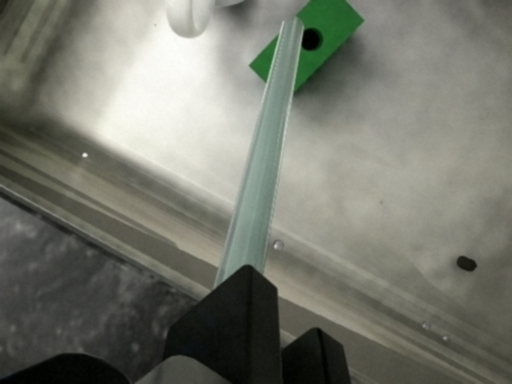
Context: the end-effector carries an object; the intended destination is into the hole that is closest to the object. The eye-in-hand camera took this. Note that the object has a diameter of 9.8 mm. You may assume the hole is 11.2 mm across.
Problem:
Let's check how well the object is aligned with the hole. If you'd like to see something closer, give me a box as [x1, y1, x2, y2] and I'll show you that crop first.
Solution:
[240, 0, 360, 120]
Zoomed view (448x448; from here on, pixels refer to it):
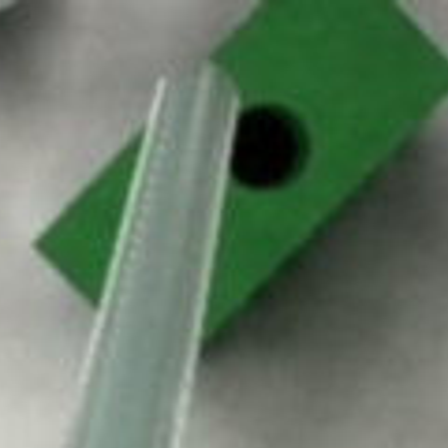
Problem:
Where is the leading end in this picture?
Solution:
(197, 100)
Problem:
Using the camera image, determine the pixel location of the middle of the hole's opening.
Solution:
(267, 148)
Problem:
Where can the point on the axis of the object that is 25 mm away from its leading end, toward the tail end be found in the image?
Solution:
(182, 170)
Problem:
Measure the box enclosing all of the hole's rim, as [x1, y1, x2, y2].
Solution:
[224, 103, 310, 192]
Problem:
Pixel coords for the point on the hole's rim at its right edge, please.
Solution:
(310, 148)
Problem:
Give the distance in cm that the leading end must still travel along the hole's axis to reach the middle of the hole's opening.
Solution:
Unclear from nearly end-on: roughly 1.4 to 4.5 cm. A look from the side would help.
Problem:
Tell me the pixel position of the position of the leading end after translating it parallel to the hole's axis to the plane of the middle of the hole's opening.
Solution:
(196, 104)
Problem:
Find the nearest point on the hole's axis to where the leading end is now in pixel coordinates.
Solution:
(272, 147)
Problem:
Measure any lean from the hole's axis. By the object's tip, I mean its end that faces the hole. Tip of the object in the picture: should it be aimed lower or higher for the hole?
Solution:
lower
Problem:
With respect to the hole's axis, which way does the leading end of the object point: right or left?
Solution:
right
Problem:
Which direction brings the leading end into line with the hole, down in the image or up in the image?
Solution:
down
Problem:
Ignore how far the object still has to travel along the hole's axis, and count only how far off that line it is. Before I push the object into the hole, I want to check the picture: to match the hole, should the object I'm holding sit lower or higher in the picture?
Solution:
lower
